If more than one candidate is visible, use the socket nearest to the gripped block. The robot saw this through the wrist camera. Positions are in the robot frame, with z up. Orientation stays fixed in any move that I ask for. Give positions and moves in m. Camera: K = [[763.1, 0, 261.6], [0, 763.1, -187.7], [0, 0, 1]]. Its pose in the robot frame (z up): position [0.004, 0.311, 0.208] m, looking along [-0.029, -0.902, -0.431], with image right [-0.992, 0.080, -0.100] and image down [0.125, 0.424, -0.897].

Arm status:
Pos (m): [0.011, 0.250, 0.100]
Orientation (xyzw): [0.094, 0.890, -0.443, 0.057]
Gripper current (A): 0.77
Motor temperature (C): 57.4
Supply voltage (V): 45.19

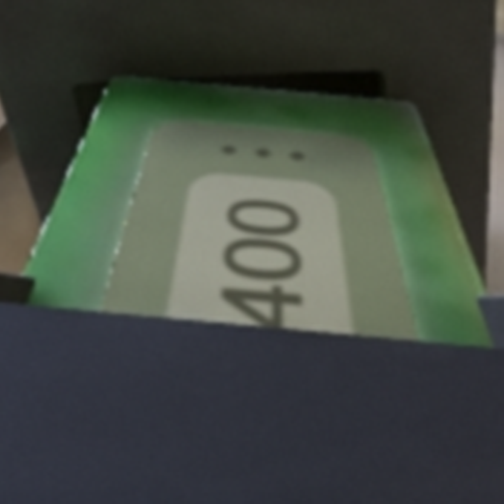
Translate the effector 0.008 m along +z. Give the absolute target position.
[0.011, 0.250, 0.108]
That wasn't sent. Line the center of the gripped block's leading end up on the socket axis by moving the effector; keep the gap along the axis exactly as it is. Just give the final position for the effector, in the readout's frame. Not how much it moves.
[0.016, 0.249, 0.101]
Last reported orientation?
[0.094, 0.890, -0.443, 0.057]
